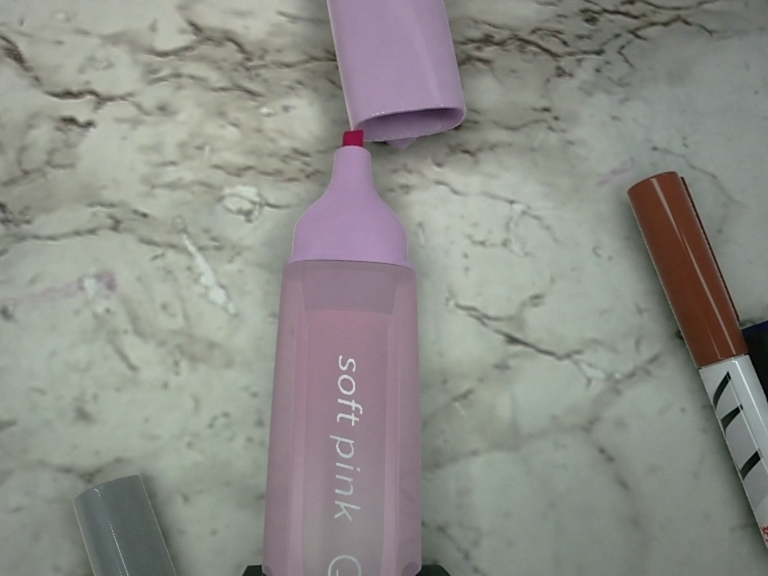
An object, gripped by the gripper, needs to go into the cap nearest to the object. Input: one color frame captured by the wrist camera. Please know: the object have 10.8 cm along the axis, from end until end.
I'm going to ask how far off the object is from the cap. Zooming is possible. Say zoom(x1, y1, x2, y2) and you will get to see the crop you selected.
zoom(200, 0, 540, 340)
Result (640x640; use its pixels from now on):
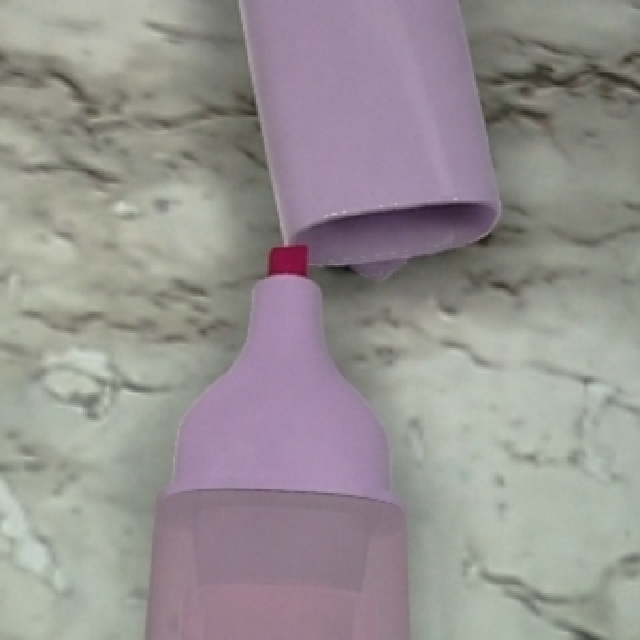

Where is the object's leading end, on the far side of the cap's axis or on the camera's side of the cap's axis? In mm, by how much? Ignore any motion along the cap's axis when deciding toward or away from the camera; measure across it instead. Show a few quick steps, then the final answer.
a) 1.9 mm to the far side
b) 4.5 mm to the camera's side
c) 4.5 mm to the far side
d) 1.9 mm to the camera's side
Leading end at x=288, y=243, cap at x=394, y=234
Gap along the axis ≈ 0.5 mm
Pushed straight in, it lands at x=287, y=239
Its miss has a component of 16.0 px towards the camera
Scale that way ≈ 3.53 px/mm
Offset = 16.0 / 3.53 = 4.5 mm
Answer: b

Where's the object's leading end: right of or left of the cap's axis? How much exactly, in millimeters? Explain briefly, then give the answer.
Leading end at x=288, y=243, cap at x=394, y=234
Gap along the axis ≈ 0.5 mm
Pushed straight in, it lands at x=287, y=239
Its miss has a component of 105.6 px left
Scale that way ≈ 9.27 px/mm
Offset = 105.6 / 9.27 = 11.4 mm
Answer: 11.4 mm left

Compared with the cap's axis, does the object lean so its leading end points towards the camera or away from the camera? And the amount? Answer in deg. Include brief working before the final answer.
If it were straight, the object would be seen about 68° from end-on
It's seen about 58° from end-on
Its rear end leans 68 - 58 = 10° towards the camera, so its leading end points away from the camera
Answer: 10° away
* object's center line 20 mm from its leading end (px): x=284, y=413
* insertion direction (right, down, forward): [-0.18, -0.97, 0.18]
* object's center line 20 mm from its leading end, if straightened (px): x=321, y=422
